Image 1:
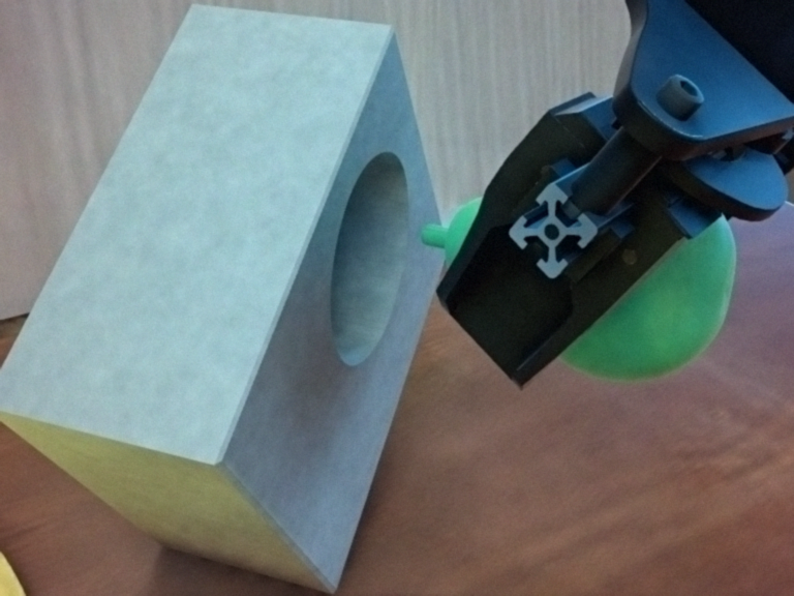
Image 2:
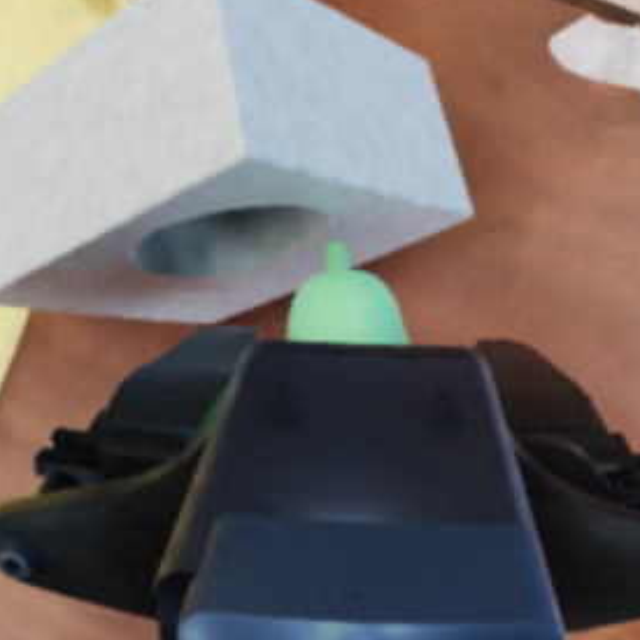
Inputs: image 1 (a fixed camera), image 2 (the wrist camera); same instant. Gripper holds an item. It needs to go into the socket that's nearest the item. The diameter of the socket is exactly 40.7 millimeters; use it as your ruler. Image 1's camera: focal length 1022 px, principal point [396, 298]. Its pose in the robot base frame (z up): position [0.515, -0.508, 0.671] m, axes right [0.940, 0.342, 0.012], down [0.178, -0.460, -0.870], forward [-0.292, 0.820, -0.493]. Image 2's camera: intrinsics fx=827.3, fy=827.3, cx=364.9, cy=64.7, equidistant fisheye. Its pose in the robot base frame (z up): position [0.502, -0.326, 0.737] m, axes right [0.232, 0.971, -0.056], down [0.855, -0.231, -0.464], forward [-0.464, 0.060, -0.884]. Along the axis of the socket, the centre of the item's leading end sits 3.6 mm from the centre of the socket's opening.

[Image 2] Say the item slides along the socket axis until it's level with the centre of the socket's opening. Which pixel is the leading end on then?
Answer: [331, 226]
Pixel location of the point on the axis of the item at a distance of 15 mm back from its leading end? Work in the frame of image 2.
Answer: [343, 317]
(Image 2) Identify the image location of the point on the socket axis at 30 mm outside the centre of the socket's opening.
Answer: [263, 394]
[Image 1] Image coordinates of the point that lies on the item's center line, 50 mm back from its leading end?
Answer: [669, 281]
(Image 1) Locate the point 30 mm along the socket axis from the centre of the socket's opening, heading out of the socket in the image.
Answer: [529, 286]
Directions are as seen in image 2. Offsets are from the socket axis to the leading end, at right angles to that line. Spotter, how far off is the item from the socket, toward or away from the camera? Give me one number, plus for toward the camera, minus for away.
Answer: -1.3 mm
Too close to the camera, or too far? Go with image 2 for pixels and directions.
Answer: Too far.
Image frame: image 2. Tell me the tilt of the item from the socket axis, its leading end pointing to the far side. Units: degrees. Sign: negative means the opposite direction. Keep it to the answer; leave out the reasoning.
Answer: 1
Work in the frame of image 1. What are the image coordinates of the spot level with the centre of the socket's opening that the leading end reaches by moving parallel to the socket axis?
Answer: [407, 231]
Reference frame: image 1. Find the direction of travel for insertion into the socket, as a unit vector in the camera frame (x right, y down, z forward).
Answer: [-0.94, -0.18, 0.29]
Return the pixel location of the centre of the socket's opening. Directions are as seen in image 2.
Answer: [233, 244]
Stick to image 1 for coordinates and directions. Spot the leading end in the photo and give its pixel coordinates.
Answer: [423, 233]
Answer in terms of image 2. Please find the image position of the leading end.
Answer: [335, 243]
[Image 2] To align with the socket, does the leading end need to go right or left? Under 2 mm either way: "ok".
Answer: Left
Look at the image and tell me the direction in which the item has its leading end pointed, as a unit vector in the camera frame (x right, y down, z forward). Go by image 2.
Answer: [-0.11, -0.86, 0.50]
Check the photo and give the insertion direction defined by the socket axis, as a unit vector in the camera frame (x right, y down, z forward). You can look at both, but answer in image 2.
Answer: [-0.23, -0.85, 0.46]
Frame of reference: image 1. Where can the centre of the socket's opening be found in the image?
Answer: [372, 258]
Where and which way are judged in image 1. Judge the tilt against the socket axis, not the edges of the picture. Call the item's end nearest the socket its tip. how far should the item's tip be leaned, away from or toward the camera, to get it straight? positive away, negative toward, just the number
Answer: -7°
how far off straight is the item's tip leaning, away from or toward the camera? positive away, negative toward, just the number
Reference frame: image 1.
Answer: +7°
